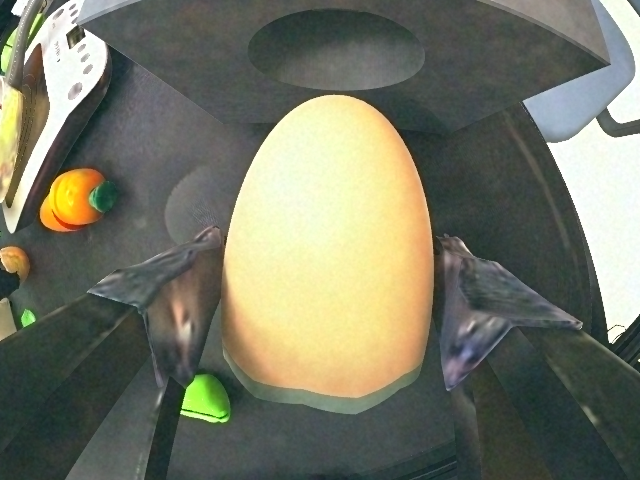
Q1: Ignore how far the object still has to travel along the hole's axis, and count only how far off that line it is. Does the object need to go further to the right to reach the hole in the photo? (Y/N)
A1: N

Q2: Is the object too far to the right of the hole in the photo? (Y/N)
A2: Y

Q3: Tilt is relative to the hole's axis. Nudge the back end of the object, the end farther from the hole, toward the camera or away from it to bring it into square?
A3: Toward the camera

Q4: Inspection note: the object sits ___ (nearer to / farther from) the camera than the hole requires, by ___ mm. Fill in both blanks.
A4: Nearer to, 11.0 mm

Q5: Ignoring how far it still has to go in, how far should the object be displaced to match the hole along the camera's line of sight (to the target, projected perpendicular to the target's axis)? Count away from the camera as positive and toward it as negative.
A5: +11.0 mm

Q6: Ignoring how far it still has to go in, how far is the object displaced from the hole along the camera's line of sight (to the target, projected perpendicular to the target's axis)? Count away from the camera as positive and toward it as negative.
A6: -11.0 mm
